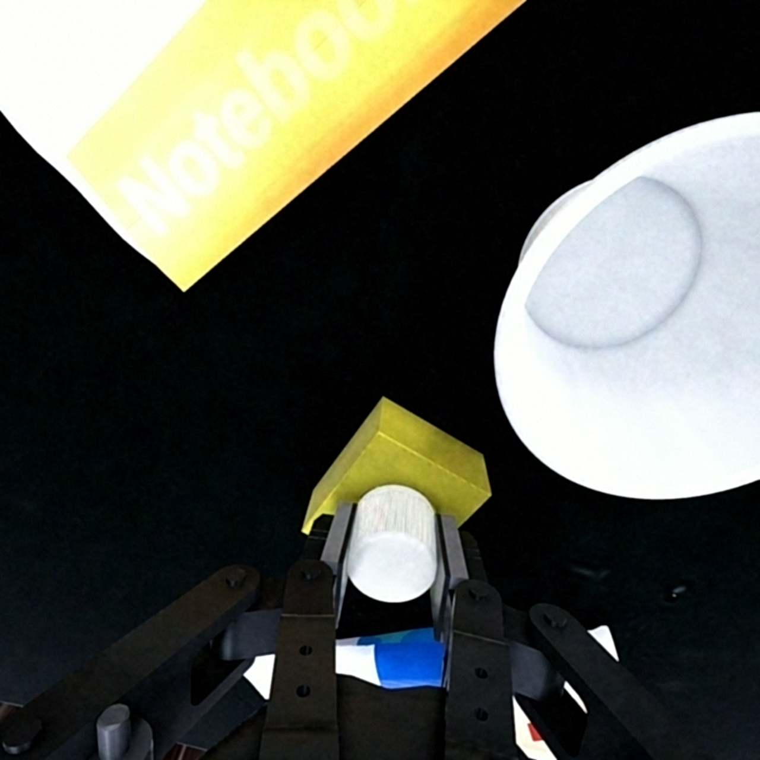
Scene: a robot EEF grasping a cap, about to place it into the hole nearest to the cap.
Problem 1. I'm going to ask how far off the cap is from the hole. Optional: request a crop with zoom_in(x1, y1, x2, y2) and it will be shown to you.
zoom_in(270, 470, 460, 660)
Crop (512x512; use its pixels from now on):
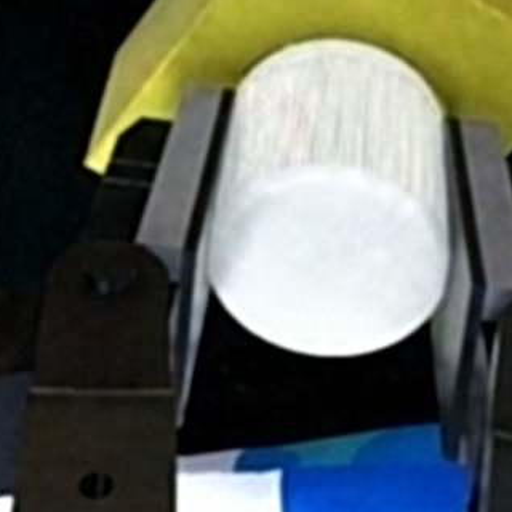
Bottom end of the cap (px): [335, 128]
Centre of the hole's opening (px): [335, 126]
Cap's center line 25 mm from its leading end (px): [326, 267]
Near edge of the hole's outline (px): [340, 39]
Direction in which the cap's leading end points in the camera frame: [0.07, -0.37, 0.92]
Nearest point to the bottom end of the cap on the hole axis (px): [334, 139]

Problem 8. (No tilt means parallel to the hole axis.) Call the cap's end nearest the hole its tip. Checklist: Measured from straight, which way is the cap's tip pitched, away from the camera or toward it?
The tip is pitched 6° away from the camera.

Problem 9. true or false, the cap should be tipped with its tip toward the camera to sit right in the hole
true

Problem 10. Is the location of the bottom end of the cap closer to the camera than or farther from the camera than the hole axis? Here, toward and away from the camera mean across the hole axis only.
Closer

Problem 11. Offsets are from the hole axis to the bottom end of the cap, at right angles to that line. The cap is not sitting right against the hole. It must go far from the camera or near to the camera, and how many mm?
Far from the camera, by 2.1 mm.
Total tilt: 6°
